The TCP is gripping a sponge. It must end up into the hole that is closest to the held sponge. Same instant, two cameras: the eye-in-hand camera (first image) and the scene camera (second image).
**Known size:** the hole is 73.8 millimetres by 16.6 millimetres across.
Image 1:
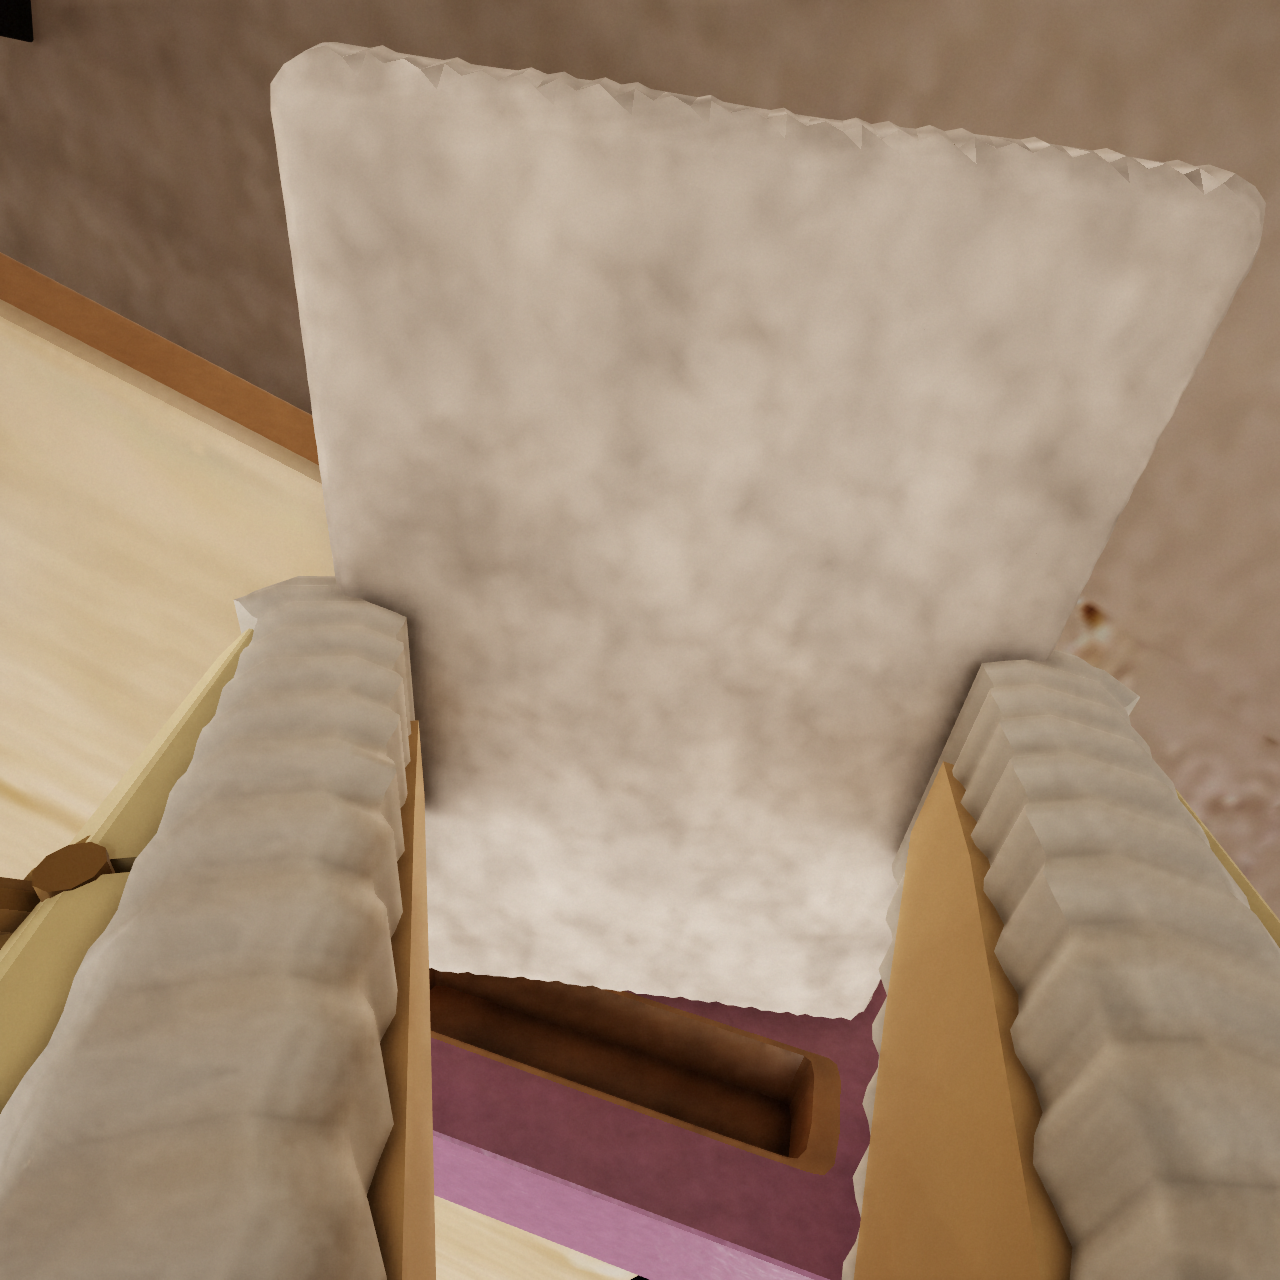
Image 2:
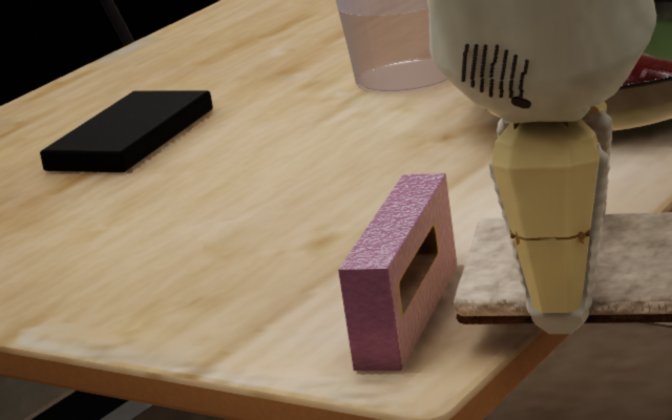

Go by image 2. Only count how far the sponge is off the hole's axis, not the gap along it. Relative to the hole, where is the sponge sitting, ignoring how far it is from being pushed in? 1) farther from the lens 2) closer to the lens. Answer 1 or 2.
2
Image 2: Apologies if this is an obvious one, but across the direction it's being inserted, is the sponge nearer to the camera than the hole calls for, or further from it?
nearer
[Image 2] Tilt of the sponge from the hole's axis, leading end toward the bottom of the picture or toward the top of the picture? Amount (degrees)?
0 degrees
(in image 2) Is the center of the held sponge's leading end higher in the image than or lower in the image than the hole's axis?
lower
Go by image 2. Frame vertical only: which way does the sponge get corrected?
Toward the top
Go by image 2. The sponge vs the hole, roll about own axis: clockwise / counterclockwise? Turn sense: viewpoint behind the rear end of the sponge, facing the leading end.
counterclockwise
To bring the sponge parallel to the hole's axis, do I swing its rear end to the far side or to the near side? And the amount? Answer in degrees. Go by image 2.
1 degree to the near side
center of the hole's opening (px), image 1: x=599, y=1037
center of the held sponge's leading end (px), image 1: x=628, y=958
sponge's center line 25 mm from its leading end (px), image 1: x=647, y=848
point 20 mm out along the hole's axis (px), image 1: x=610, y=970
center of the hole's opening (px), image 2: x=419, y=267
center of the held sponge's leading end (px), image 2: x=465, y=269
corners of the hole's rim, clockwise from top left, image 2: x=434, y=223, x=438, y=253, x=403, y=315, x=398, y=283
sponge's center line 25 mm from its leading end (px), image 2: x=516, y=268
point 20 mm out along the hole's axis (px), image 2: x=459, y=266
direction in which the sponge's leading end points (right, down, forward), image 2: [-0.95, 0.03, 0.30]
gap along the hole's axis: 23.6 mm
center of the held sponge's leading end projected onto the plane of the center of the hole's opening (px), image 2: x=418, y=270
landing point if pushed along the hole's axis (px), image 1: x=613, y=1038
